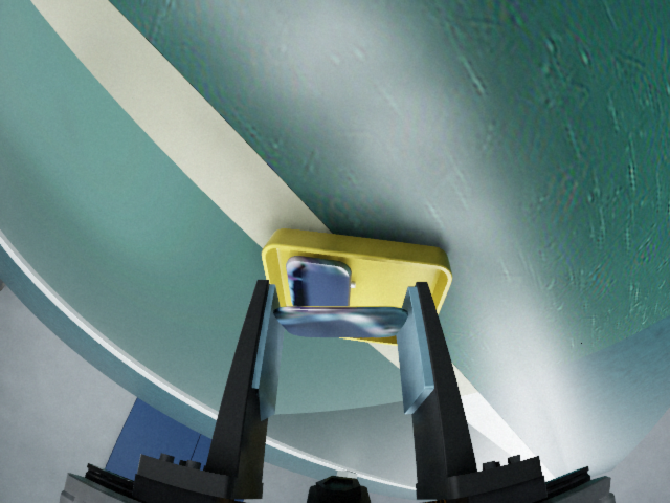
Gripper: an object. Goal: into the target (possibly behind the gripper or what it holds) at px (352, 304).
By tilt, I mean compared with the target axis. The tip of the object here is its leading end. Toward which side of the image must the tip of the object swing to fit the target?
Right

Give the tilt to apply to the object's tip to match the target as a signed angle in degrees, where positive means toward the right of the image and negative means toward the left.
+10°

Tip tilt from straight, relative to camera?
19° toward the camera.

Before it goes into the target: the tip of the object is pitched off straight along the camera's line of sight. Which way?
Toward the lens

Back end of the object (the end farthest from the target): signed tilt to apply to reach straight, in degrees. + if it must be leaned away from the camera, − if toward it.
-19°

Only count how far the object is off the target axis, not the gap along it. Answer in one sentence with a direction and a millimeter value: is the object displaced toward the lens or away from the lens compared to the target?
It is displaced 32.5 mm toward the lens.

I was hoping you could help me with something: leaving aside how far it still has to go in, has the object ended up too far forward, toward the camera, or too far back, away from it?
forward
